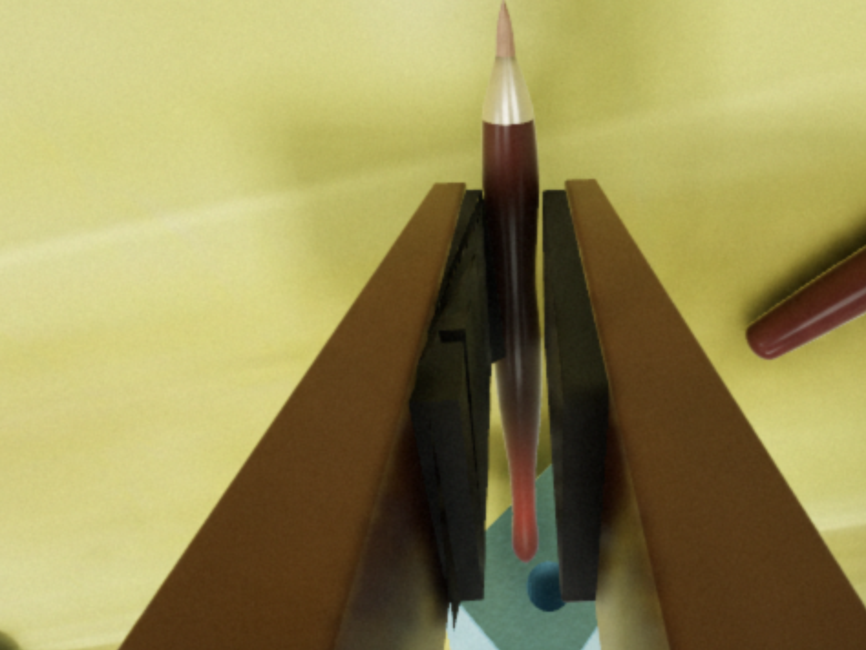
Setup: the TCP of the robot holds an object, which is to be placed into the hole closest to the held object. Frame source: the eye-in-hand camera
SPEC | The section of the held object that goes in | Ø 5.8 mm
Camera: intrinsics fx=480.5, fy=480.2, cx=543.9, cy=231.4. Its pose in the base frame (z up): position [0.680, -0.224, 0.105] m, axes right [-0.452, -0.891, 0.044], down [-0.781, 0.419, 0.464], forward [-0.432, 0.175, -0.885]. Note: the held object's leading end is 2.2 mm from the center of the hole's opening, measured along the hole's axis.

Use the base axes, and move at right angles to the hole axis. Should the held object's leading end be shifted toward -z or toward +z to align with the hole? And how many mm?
+z, 3.8 mm
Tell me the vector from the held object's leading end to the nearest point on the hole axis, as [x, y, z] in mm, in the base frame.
[-2.1, -4.3, 3.8]
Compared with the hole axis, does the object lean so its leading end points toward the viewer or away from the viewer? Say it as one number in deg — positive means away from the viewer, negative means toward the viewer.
0.8
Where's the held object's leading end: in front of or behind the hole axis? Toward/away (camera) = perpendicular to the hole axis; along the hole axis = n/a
behind
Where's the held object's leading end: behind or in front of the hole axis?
behind
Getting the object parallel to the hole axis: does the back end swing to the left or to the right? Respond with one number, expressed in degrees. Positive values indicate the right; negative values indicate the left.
0.1
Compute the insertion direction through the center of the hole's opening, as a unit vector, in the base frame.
[-0.89, 0.45, 0.00]
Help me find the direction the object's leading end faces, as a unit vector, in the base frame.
[-0.89, 0.45, -0.01]
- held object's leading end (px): (526, 561)
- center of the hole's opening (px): (549, 585)
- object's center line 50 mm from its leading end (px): (519, 397)
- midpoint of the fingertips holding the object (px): (518, 271)
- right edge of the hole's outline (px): (571, 584)
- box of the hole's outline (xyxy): [526, 561, 571, 611]
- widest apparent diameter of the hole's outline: 50 px
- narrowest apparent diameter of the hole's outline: 45 px
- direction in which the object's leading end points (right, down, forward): [0.01, 0.88, 0.48]
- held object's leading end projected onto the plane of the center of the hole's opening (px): (526, 567)
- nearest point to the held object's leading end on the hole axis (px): (549, 579)
